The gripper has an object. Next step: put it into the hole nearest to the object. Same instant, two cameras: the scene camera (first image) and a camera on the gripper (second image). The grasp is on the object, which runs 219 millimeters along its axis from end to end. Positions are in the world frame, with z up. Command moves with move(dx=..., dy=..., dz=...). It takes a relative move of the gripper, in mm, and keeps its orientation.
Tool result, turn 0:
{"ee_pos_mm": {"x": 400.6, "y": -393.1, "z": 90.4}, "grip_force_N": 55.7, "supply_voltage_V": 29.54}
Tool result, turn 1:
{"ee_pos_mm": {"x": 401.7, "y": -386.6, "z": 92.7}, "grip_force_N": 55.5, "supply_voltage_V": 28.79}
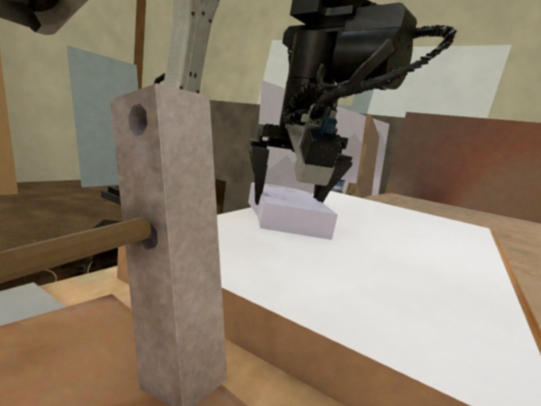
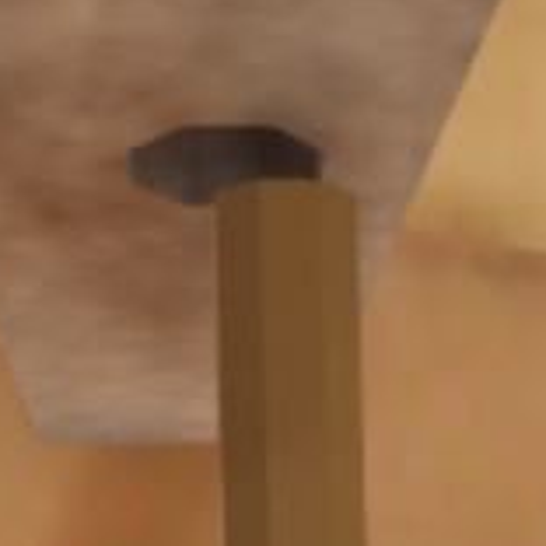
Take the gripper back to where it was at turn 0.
move(dx=-1.1, dy=-6.5, dz=-2.3)
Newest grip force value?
55.5 N
